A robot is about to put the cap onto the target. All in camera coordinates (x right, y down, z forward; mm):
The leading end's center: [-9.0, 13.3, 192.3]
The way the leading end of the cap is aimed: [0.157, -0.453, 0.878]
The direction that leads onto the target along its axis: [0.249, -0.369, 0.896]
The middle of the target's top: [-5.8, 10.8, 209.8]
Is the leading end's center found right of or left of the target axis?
right
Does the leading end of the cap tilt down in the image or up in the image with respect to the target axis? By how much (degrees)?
5° up
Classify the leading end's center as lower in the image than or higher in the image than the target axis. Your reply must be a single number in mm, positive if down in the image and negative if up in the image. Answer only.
-4
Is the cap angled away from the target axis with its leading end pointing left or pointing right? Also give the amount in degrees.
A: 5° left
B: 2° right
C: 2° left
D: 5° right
A
